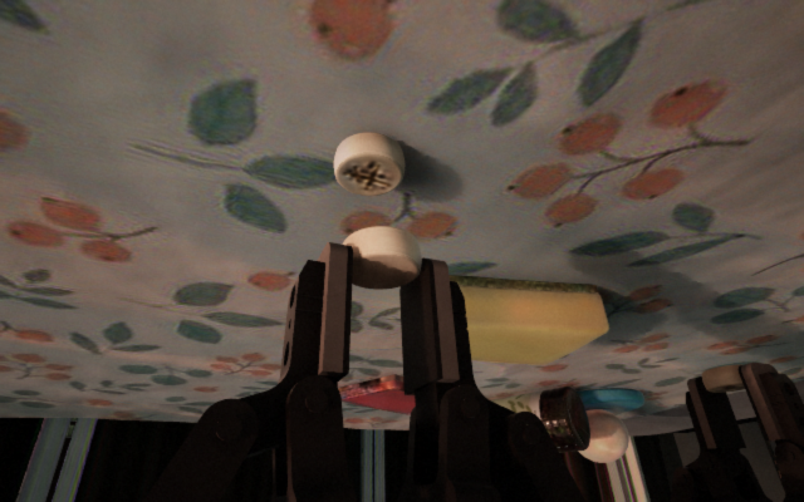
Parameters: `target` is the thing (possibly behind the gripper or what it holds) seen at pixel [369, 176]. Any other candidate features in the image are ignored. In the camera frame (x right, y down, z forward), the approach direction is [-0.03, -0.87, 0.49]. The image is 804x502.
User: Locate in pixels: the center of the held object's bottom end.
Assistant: (380, 245)
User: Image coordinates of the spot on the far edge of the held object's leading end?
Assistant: (380, 263)
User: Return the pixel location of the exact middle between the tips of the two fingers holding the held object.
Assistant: (378, 284)
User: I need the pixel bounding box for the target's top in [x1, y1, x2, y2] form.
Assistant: [335, 153, 403, 197]
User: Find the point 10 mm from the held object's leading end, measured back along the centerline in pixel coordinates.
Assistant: (381, 273)
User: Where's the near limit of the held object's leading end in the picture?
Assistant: (380, 224)
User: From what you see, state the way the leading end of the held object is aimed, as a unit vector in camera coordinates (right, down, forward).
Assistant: [-0.05, -0.87, 0.50]
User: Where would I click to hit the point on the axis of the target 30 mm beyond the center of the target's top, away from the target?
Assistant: (369, 252)
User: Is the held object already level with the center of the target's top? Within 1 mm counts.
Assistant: no
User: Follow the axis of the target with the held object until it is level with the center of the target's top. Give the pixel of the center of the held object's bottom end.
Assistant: (379, 173)
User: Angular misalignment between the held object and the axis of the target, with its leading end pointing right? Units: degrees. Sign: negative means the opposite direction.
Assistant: -1
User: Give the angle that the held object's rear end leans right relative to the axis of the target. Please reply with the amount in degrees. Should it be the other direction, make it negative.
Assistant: 1
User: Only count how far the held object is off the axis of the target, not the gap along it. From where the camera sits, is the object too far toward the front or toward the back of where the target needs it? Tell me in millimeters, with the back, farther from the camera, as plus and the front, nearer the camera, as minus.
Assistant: -2 mm
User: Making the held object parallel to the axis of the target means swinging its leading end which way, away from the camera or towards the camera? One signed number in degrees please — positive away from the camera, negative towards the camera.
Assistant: -1
